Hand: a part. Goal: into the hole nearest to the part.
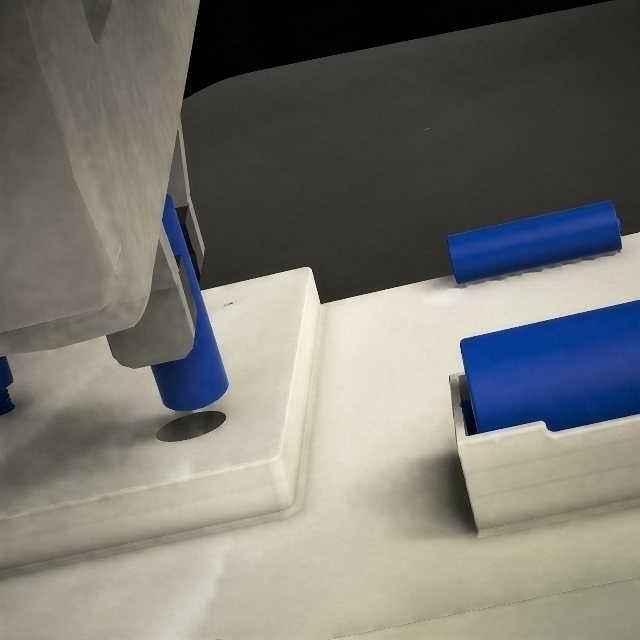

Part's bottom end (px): (196, 392)
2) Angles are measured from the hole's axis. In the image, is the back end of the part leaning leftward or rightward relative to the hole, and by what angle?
Leftward, 2°
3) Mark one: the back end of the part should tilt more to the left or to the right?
right
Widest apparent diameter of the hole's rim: 72 px
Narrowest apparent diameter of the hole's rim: 24 px
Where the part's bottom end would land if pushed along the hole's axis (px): (204, 422)
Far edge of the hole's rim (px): (187, 414)
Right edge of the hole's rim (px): (225, 415)
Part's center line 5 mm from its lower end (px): (190, 374)
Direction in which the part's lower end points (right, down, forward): [0.23, 0.85, 0.48]
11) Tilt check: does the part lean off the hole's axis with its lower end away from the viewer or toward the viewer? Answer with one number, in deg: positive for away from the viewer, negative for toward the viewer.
12
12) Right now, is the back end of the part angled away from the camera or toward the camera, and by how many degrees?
Toward the camera, 12 degrees
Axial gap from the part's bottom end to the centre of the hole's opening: 7.6 mm
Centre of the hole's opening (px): (190, 425)
